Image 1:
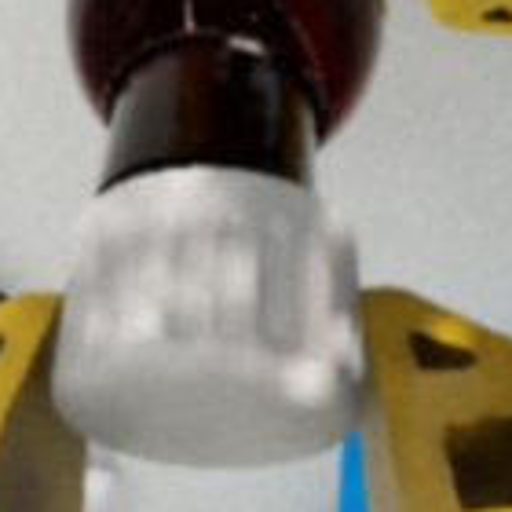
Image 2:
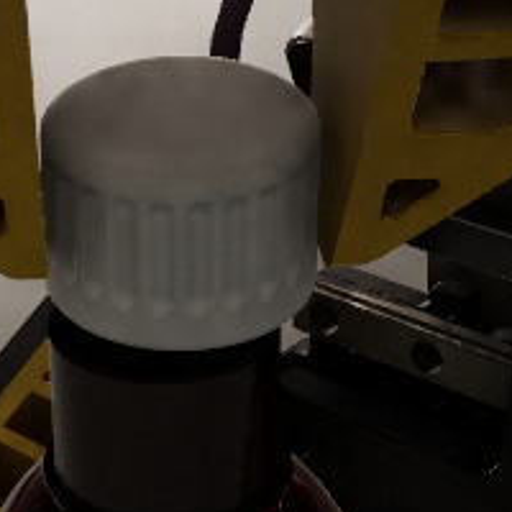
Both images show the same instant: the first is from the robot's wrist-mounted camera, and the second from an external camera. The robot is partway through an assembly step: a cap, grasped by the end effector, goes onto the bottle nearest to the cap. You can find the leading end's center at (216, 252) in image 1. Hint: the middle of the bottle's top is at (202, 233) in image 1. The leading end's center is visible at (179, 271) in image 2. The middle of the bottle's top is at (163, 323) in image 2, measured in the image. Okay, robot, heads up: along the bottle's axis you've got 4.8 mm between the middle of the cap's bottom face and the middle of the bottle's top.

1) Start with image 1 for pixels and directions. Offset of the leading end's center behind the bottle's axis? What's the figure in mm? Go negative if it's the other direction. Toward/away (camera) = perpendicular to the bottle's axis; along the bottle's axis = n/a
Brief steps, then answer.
Image 1: leading end at (216, 252), bottle at (202, 233)
Image 2: leading end at (179, 271), bottle at (163, 323)
Let g be the gap along the axis, d the offset away from image 1's camera, and s the offset to the right in image 1
s ≈ 1.6 mm
In image 1 it looks 1.9 mm out along the axis: 0.78 g + 0.63 d - 0.01 s = 1.9
In image 2 it looks 5.6 mm out along the axis: 0.86 g - 0.5 d - 0.04 s = 5.6
Solving: g = 4.9 mm, d = -3.0 mm
Answer: -3.0
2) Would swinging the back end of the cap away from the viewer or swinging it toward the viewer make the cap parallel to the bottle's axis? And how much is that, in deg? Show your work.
If it were straight, the cap would be seen about 52° from end-on
It's seen about 58° from end-on
Its back end leans 58 - 52 = 6° away from the viewer, so its leading end points toward the viewer
Answer: 6° toward
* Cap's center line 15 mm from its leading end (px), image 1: (208, 380)
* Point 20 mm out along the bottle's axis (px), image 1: (187, 388)
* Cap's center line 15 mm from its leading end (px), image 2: (179, 154)
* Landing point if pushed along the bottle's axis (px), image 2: (179, 309)
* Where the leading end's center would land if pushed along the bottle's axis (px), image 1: (219, 218)
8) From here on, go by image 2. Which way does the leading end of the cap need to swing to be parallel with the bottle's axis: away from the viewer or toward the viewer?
Toward
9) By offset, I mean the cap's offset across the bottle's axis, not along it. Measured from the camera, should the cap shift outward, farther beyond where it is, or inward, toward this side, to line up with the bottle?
Inward
